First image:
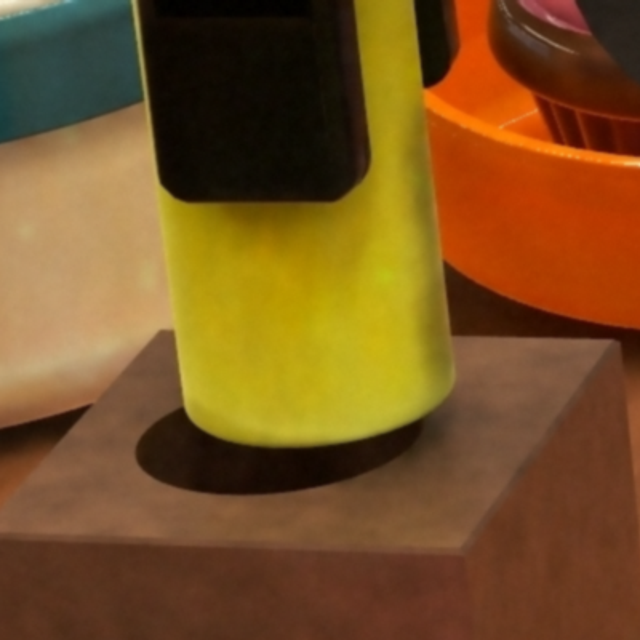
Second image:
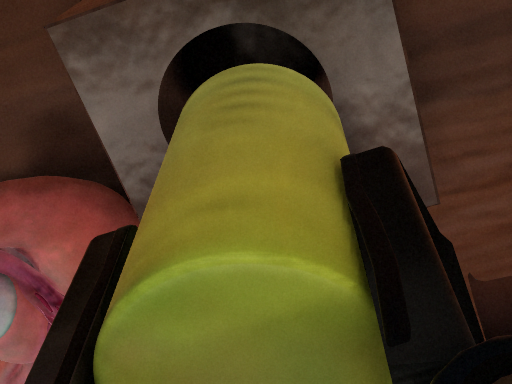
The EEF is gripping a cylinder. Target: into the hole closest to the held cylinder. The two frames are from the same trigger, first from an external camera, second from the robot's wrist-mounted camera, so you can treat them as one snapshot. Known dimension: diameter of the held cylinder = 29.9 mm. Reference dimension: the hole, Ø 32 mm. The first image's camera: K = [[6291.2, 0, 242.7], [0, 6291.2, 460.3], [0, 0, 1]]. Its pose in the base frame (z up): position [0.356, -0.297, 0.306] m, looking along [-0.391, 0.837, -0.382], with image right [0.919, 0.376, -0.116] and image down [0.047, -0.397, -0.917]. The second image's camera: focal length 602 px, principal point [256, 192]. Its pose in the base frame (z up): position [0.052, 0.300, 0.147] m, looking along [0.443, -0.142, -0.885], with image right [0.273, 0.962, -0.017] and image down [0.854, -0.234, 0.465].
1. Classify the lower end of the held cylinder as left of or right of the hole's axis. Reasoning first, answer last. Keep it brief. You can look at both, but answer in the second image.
Leading end at [259, 144], hole at [245, 111]
Gap along the axis ≈ 4.6 mm
Pushed straight in, it lands at [259, 134]
Its miss has a component of 15.5 px right
Scale that way ≈ 5.43 px/mm
Offset = 15.5 / 5.43 = 2.9 mm
Final answer: Right

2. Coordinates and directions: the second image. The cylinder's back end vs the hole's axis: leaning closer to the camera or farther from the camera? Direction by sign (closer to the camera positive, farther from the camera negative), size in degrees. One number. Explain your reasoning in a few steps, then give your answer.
Leading end at [259, 144]
50 mm back along its center line: [252, 331]
If it were straight, that would be at [253, 330]
The difference has a component of 1.0 px farther from the camera
At about 7.36 px/mm, that's 1.0 / 7.36 = 0.1 mm
Its back end leans asin(0.1 / 50) = 0° that way
Final answer: 0

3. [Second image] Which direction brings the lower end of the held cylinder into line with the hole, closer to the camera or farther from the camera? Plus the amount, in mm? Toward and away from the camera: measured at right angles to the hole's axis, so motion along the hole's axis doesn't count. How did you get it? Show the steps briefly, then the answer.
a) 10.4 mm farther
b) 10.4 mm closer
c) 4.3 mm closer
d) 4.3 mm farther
The second image: leading end at [259, 144], hole at [245, 111]
The first image: leading end at [320, 395], hole at [279, 436]
Let g be the gap along the axis, d the offset away from the second image's camera, and s the offset to the right in the second image
s ≈ 2.9 mm
In the second image it looks 5.5 mm out along the axis: 0.35 g + 0.94 d - 0.03 s = 5.5
In the first image it looks 3.9 mm out along the axis: 0.93 g - 0.26 d + 0.27 s = 3.9
Solving: g = 4.5 mm, d = 4.3 mm
Final answer: c

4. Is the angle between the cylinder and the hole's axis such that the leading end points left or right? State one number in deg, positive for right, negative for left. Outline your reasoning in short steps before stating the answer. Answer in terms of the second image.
Leading end at [259, 144]
50 mm back along its center line: [252, 331]
If it were straight, that would be at [253, 330]
The difference has a component of 1.2 px left
At about 9.46 px/mm, that's 1.2 / 9.46 = 0.1 mm
Its back end leans asin(0.1 / 50) = 0° that way
Final answer: 0
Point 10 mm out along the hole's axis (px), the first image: [268, 352]
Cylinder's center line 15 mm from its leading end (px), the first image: [305, 269]
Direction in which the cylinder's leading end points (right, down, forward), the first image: [0.12, 0.92, 0.39]
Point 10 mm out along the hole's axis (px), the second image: [243, 132]
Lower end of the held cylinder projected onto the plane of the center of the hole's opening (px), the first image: [325, 433]
